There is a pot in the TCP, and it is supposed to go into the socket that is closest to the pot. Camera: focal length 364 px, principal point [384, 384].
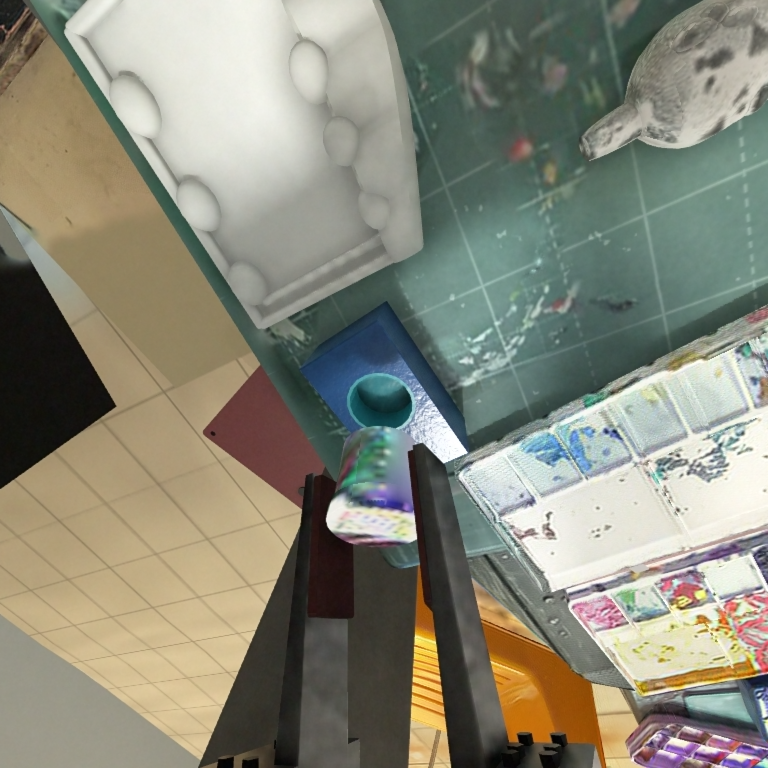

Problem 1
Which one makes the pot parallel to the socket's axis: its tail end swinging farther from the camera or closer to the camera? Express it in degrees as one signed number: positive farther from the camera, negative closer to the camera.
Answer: -16.1
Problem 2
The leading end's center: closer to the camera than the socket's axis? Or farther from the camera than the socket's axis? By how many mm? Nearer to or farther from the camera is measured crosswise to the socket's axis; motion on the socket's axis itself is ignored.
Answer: 6.9 mm closer
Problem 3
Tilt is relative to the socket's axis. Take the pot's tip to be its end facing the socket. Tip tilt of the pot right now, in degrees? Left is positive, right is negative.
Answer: +9.0°
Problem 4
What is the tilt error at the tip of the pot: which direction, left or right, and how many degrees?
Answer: Left, 9.0°
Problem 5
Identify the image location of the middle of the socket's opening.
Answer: [380, 404]
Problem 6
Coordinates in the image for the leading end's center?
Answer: [380, 449]
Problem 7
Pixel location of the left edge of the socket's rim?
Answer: [350, 396]
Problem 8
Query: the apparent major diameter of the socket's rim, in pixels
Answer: 62
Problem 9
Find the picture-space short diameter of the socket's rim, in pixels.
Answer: 54
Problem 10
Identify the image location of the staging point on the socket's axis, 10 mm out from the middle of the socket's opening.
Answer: [378, 414]
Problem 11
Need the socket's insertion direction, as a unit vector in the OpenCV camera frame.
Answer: [0.13, -0.44, 0.89]
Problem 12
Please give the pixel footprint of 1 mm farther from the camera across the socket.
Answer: 1.7
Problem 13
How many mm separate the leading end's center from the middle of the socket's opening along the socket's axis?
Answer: 44.4 mm
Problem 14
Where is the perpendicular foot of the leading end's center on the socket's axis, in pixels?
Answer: [365, 460]
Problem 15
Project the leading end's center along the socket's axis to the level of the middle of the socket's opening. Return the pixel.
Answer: [392, 394]
